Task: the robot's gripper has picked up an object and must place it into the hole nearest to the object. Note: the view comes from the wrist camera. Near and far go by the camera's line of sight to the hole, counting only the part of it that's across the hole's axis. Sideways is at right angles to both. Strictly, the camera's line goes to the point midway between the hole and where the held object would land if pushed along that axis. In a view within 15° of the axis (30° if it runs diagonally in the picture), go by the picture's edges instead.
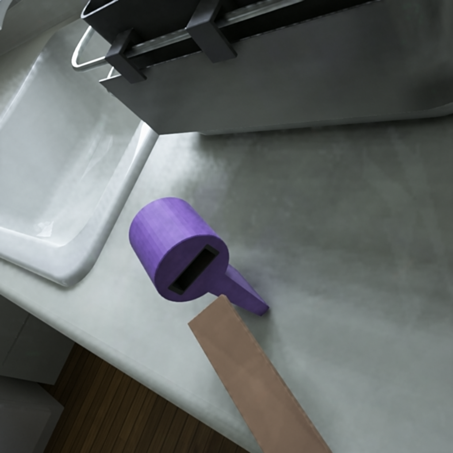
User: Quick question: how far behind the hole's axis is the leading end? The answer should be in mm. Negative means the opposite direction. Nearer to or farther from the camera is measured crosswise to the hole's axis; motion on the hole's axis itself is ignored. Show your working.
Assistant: Leading end at (206, 309), hole at (193, 270)
Gap along the axis ≈ 29.2 mm
Pushed straight in, it lands at (181, 273)
Its miss has a component of 4.6 px toward the viewer
Scale that way ≈ 1.32 px/mm
Offset = 4.6 / 1.32 = 3.5 mm
Answer: -3.5

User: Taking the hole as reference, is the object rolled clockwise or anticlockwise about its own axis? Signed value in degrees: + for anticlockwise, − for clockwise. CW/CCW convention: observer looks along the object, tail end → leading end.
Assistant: -2

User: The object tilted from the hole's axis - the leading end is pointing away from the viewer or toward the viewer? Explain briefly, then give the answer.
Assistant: If it were straight, the object would be seen about 52° from end-on
It's seen about 68° from end-on
Its tail end leans 68 - 52 = 16° away from the viewer, so its leading end points toward the viewer
Answer: Toward

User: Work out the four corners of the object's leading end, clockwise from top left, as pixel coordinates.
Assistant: (186, 323), (221, 293), (226, 295), (192, 324)

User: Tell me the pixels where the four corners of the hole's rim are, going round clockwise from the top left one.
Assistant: (205, 247), (215, 255), (183, 291), (171, 285)

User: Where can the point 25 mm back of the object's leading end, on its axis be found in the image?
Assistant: (235, 354)

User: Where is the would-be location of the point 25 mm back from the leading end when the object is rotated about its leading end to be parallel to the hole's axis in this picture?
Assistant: (232, 347)

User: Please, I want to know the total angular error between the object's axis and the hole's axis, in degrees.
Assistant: 17
